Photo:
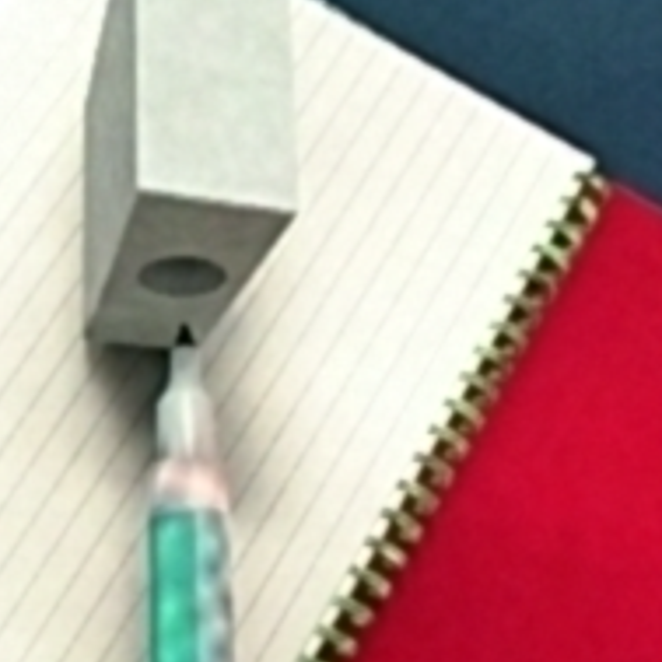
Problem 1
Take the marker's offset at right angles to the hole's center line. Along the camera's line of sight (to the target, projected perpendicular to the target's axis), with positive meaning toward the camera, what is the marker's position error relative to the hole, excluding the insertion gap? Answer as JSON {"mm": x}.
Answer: {"mm": -8.1}
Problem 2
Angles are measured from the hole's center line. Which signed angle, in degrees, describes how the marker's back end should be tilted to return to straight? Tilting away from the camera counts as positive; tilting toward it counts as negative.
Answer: +3°
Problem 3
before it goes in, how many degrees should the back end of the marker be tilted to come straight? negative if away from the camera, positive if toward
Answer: -3°
